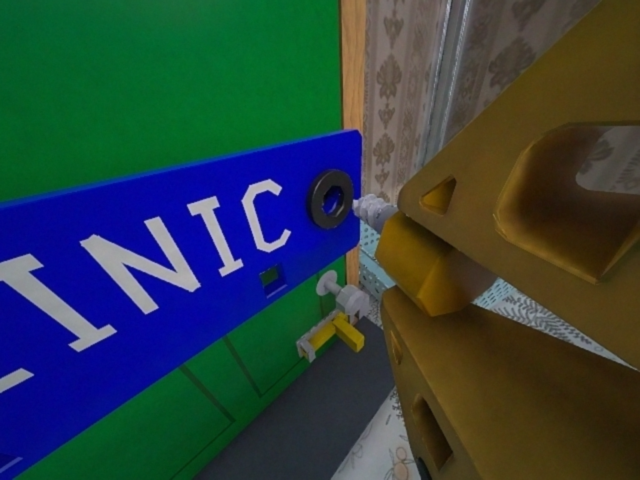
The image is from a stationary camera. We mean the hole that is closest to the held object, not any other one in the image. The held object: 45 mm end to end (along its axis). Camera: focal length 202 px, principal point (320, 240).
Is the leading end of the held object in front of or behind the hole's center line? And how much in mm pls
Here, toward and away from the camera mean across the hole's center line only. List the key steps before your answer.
Leading end at (362, 204), hole at (334, 201)
Gap along the axis ≈ 9.3 mm
Pushed straight in, it lands at (344, 198)
Its miss has a component of 8.6 px away from the viewer
Scale that way ≈ 1.57 px/mm
Offset = 8.6 / 1.57 = 5.5 mm
Final answer: behind, 5.5 mm
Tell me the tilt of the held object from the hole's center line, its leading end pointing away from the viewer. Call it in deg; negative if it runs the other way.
20
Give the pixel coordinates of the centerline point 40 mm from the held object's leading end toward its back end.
(450, 261)
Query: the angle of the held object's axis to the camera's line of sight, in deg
37 deg
